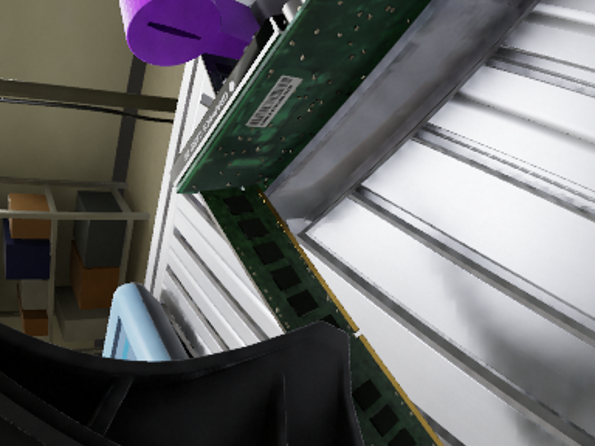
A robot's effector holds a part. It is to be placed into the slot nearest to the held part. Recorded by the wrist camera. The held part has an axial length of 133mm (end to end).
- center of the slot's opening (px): (174, 31)
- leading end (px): (229, 188)
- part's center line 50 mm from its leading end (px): (300, 296)
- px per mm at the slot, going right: 1.9
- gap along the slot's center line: 0.095 m
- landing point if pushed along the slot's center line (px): (176, 31)
